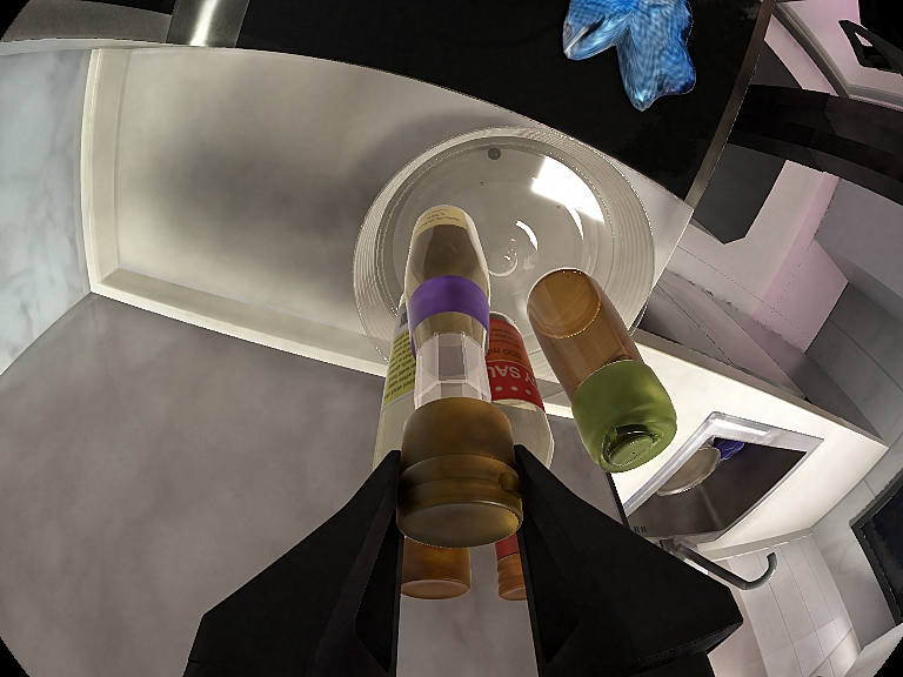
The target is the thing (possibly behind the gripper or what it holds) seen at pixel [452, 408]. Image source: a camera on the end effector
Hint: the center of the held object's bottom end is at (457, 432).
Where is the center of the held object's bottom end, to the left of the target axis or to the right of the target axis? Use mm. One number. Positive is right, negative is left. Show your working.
Leading end at (457, 432), target at (452, 408)
Gap along the axis ≈ 14.9 mm
Pushed straight on, it lands at (455, 399)
Its miss has a component of 2.8 px right
Scale that way ≈ 2.87 px/mm
Offset = 2.8 / 2.87 = 1.0 mm
Answer: 1.0
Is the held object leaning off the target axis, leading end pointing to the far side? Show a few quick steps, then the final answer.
If it were straight, the held object would be seen about 48° from end-on
It's seen about 52° from end-on
Its tail end leans 52 - 48 = 4° to the far side, so its leading end points to the near side
Answer: no
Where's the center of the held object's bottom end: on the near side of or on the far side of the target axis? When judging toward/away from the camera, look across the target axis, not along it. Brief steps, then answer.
Leading end at (457, 432), target at (452, 408)
Gap along the axis ≈ 14.9 mm
Pushed straight on, it lands at (455, 399)
Its miss has a component of 8.7 px to the near side
Scale that way ≈ 2.05 px/mm
Offset = 8.7 / 2.05 = 4.2 mm
Answer: near side
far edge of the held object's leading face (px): (458, 461)
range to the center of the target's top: 13.2 cm
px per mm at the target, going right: 2.8
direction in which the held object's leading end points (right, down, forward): [-0.01, -0.61, 0.79]
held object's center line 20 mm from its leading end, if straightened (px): (460, 484)
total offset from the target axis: 4.3 mm
